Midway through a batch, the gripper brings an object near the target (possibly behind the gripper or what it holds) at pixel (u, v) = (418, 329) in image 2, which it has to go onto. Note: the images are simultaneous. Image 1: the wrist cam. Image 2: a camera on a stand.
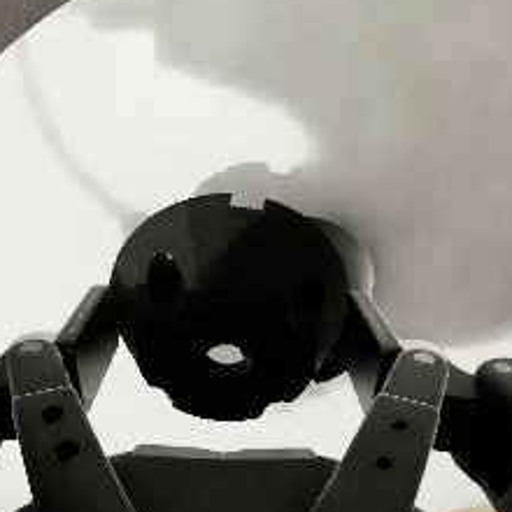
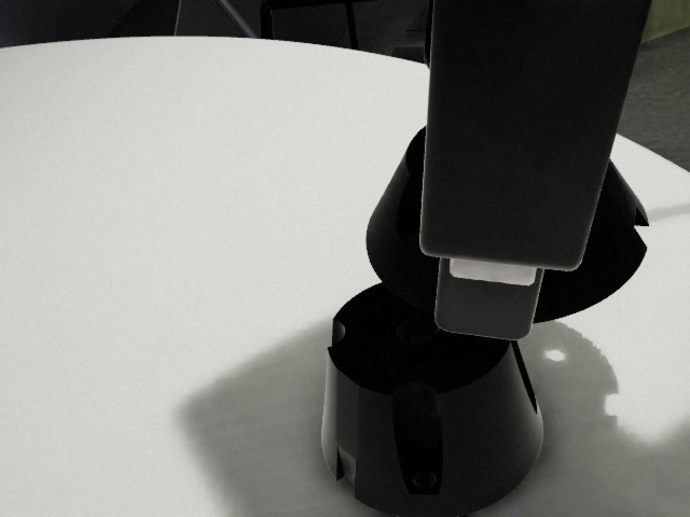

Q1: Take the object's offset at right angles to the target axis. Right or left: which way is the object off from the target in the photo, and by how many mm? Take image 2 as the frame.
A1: Right, 24.0 mm

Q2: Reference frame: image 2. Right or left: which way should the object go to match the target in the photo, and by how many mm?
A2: Left, 24.0 mm

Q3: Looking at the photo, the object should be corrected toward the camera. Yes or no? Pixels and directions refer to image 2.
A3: Yes

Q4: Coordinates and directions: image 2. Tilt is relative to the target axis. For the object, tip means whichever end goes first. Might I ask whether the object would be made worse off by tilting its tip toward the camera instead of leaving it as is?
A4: No

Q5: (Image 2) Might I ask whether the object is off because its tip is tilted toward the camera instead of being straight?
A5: No
